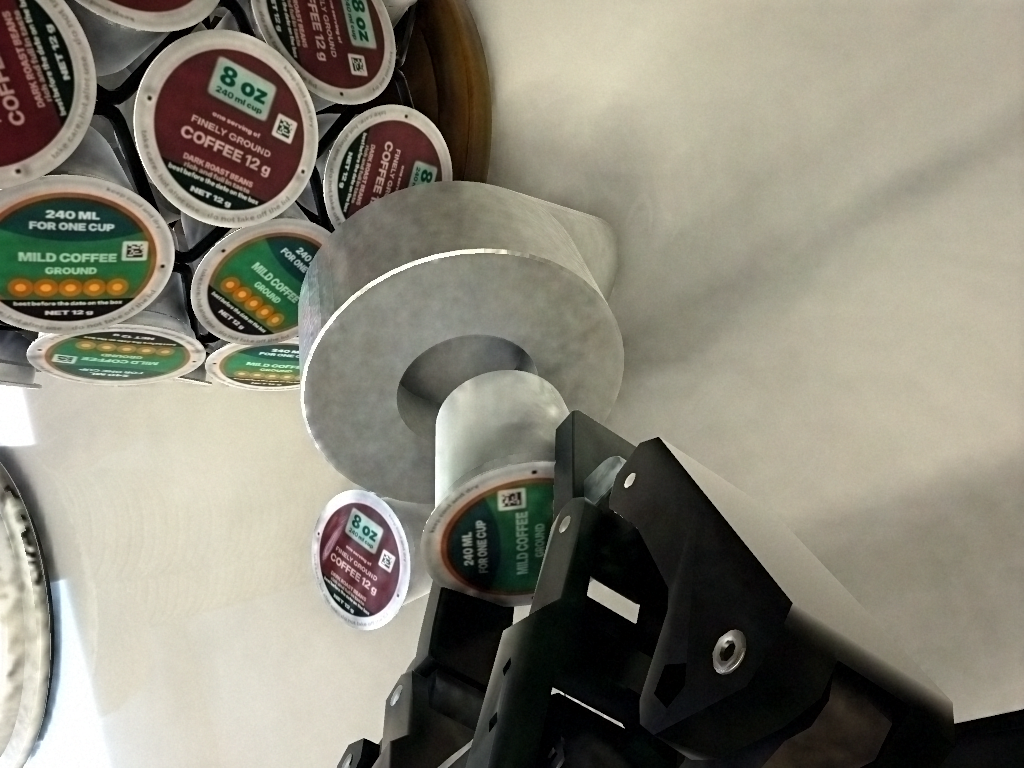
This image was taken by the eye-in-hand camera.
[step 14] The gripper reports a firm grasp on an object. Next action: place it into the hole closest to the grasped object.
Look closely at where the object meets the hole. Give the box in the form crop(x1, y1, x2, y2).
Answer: crop(250, 260, 640, 650)
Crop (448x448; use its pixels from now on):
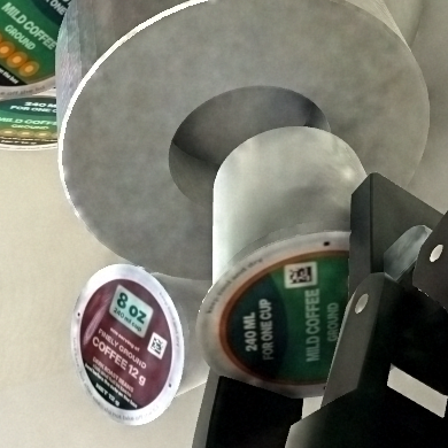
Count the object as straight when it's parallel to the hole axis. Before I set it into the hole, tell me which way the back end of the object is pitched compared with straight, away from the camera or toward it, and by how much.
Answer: Toward the camera by 2°
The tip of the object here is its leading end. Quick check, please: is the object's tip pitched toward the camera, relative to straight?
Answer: No
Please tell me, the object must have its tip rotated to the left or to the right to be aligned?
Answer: To the left.
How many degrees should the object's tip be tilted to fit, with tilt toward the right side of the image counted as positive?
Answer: -3°
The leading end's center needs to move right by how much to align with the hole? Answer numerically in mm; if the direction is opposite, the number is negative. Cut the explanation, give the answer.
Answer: -6.6
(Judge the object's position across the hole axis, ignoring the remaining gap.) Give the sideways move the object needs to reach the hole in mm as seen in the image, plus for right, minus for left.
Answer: -6.6 mm
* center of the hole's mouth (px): [251, 153]
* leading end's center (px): [287, 181]
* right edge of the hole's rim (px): [330, 129]
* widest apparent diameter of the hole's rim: 166 px
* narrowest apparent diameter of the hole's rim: 125 px
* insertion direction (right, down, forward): [-0.21, -0.62, 0.75]
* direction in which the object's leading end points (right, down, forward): [-0.16, -0.62, 0.77]
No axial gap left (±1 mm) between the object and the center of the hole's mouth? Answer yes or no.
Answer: no
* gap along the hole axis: 13.4 mm
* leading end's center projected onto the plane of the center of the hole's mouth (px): [276, 146]
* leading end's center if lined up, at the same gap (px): [261, 188]
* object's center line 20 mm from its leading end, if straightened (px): [305, 239]
